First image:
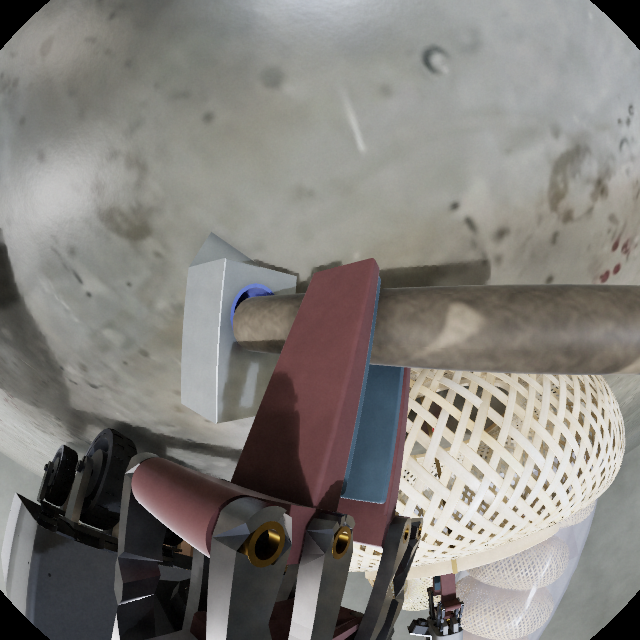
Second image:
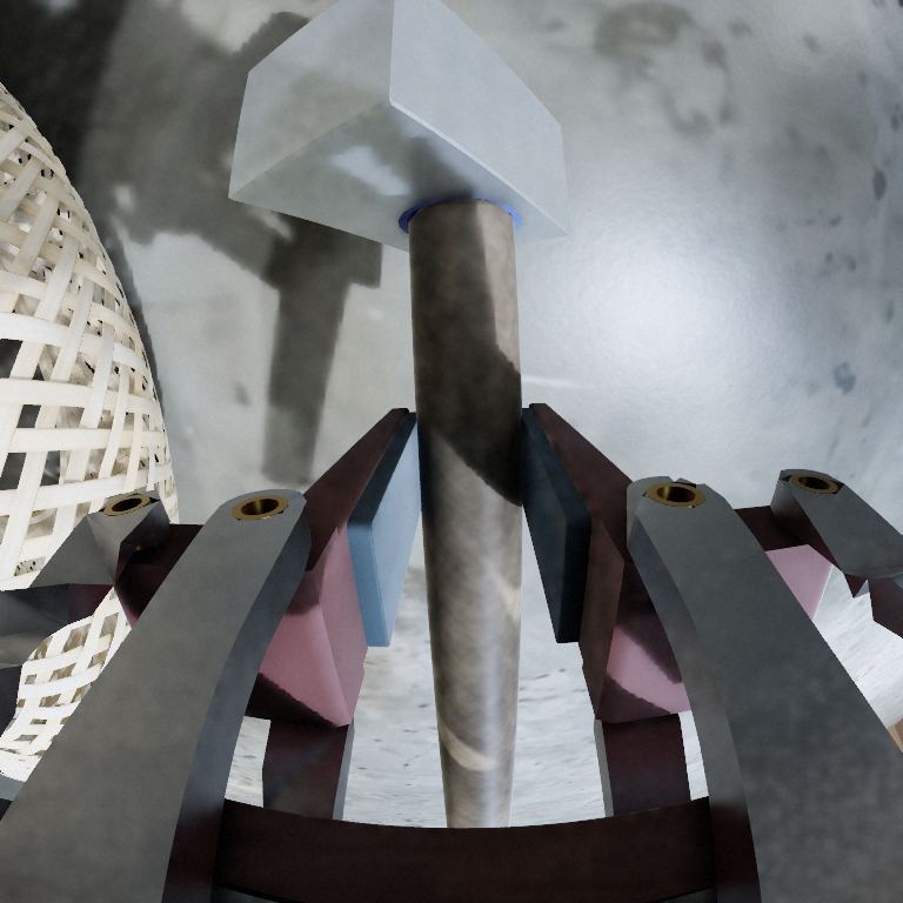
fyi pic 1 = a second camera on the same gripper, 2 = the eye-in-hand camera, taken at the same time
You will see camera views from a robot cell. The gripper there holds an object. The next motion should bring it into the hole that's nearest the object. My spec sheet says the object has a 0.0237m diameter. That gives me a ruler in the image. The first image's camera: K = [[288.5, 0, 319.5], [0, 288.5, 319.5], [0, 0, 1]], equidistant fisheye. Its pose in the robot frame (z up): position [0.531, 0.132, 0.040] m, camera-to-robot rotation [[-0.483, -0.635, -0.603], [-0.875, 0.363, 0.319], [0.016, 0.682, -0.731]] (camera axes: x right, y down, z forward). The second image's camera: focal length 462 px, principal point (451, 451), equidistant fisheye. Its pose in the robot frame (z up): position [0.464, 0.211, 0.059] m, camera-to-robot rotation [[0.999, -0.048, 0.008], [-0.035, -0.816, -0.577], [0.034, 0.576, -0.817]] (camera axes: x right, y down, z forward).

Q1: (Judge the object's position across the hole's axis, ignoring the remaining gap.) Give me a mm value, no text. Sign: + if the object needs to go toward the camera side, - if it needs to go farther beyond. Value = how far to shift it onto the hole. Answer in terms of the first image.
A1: -3.0
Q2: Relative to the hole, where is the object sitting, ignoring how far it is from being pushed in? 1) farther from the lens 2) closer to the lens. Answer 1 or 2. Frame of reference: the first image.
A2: 2
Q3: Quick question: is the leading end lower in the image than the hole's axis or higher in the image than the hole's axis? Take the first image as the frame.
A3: lower
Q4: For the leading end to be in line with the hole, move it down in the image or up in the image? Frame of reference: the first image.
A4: up
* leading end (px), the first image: (252, 324)
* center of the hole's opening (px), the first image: (257, 315)
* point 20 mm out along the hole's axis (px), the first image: (288, 316)
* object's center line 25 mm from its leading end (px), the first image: (292, 325)
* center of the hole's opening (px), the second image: (459, 222)
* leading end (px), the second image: (460, 216)
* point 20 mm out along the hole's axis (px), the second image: (461, 301)
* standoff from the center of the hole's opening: 0.0004 m
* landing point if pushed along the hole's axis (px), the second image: (460, 214)
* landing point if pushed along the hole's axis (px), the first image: (251, 324)
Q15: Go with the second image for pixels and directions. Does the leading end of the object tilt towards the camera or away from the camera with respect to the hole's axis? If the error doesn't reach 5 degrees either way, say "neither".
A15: neither
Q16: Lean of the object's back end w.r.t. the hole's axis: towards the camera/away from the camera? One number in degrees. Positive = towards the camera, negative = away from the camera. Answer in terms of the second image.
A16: -1
